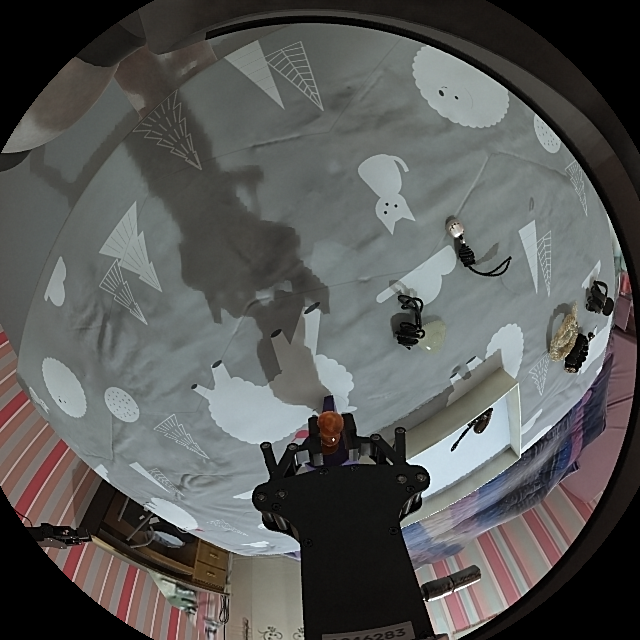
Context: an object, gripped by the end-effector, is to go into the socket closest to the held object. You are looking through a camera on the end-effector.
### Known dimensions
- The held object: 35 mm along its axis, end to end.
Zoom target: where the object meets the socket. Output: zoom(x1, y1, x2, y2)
zoom(290, 390, 390, 490)
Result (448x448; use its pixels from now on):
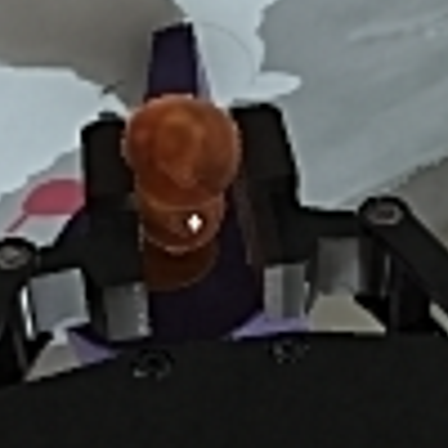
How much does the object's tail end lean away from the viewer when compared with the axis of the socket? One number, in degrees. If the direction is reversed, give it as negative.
-8.4
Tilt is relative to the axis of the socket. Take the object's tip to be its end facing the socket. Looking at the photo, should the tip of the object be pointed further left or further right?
It should be pointed further right.
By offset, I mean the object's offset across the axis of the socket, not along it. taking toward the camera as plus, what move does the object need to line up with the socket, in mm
-2.2 mm
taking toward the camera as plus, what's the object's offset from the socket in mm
+2.2 mm
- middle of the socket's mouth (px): (167, 254)
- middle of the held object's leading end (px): (177, 245)
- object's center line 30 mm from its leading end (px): (180, 138)
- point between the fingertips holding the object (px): (183, 159)
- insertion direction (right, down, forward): [0.22, 0.90, 0.37]
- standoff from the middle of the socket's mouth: 4.2 mm
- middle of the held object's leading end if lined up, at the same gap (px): (162, 239)
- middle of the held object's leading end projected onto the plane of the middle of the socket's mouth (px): (182, 259)
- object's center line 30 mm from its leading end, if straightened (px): (139, 127)
